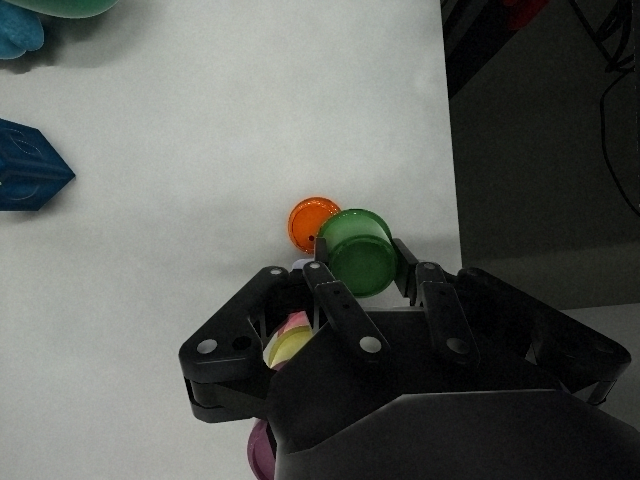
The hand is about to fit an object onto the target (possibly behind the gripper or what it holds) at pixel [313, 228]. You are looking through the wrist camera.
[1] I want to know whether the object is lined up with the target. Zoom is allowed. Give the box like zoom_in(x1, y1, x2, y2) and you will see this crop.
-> zoom_in(230, 130, 450, 350)
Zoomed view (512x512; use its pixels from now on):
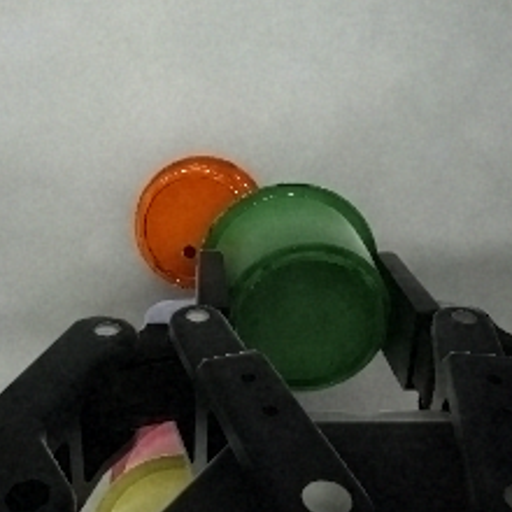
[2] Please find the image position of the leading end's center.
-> [286, 267]
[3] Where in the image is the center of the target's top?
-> [194, 228]
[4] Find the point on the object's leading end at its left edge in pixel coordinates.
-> [197, 269]
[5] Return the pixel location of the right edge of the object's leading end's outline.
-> [375, 264]
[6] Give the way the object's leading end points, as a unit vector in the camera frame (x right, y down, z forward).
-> [-0.03, -0.39, 0.92]
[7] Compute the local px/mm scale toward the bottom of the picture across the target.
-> 3.0
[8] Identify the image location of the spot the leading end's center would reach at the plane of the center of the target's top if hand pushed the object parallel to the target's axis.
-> [284, 263]
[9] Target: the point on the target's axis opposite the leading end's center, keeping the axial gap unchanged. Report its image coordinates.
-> [191, 230]
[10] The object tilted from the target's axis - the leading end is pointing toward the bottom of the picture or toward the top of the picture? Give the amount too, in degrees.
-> up, 17°
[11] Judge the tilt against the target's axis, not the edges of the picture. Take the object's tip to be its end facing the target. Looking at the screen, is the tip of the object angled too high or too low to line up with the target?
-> Too high
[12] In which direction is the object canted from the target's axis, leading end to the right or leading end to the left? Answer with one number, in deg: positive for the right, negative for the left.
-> -5
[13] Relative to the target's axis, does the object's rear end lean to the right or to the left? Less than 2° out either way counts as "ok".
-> right
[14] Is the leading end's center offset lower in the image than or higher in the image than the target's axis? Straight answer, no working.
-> lower
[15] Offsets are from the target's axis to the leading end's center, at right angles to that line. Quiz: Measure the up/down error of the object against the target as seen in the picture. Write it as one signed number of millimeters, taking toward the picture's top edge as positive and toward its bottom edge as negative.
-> -11.4 mm
